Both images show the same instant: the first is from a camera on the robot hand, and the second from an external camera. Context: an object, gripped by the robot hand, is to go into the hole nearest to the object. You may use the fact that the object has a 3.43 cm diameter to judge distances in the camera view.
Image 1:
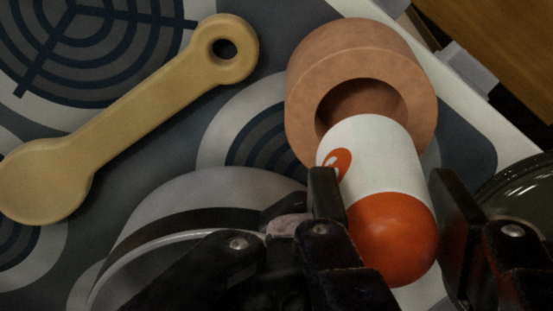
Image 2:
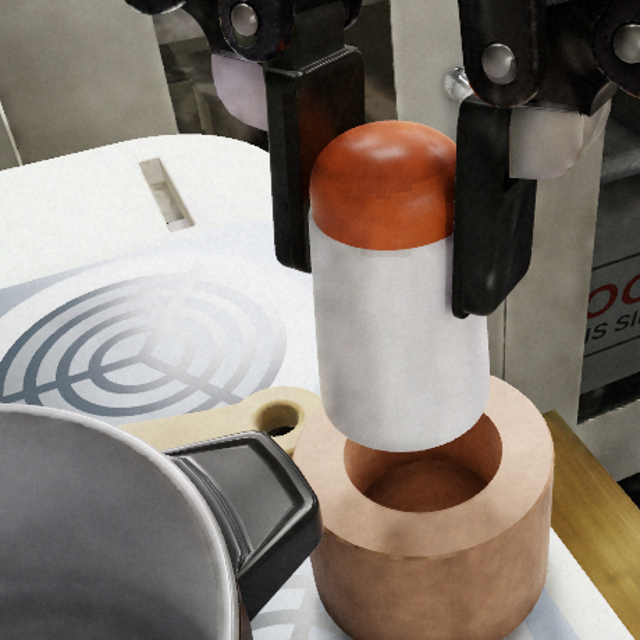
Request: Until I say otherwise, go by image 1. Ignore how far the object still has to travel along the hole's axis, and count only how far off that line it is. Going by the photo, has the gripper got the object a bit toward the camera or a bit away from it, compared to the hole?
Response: A bit away from the camera, 3.6 mm.
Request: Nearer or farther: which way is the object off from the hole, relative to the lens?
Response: Farther
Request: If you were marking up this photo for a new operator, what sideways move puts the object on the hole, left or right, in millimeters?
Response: Right, 1.8 mm
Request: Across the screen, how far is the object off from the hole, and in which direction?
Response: 1.8 mm to the left
